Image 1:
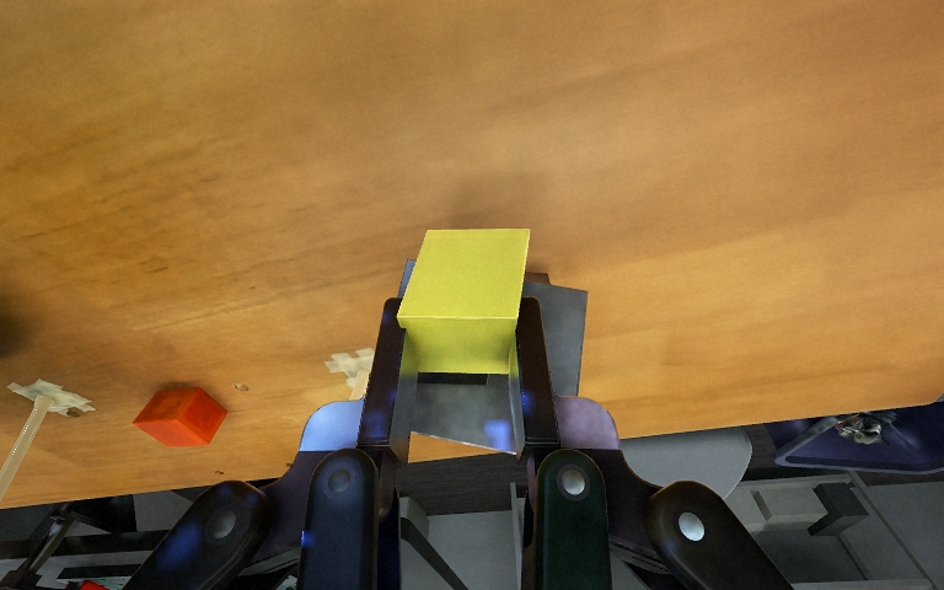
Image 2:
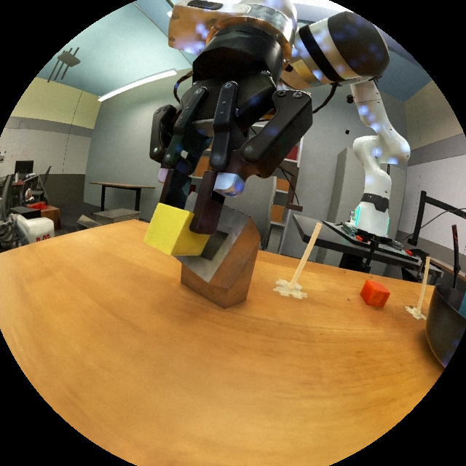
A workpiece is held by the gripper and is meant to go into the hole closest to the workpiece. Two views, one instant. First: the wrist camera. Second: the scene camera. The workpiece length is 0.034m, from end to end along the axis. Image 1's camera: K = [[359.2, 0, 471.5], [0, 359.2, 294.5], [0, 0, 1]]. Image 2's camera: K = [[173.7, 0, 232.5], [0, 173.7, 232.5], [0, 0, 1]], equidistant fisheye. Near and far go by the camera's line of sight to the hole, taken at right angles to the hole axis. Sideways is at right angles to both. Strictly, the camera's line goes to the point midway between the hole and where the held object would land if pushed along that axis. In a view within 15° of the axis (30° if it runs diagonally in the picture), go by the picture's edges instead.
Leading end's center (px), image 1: [471, 333]
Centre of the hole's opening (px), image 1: [451, 339]
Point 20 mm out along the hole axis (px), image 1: [448, 326]
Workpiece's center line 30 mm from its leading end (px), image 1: [468, 277]
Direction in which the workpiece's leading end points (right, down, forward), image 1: [0.03, 0.56, 0.83]
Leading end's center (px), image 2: [194, 234]
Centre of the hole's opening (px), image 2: [205, 239]
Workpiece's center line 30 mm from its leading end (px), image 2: [167, 229]
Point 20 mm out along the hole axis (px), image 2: [193, 229]
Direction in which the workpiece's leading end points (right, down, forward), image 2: [0.37, 0.11, 0.92]
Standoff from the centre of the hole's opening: 7 mm
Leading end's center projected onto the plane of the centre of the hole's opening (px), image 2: [198, 237]
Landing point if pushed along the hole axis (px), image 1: [471, 337]
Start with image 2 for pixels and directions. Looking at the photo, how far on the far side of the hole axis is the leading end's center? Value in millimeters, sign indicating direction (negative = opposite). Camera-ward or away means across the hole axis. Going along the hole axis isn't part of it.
6
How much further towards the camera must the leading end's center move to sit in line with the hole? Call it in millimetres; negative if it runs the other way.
6
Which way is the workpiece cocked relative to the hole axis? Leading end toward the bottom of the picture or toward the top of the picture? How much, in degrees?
Up, 15 degrees
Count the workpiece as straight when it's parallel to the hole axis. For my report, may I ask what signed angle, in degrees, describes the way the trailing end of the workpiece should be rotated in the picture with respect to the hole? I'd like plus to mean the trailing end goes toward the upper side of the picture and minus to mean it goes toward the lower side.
+15°
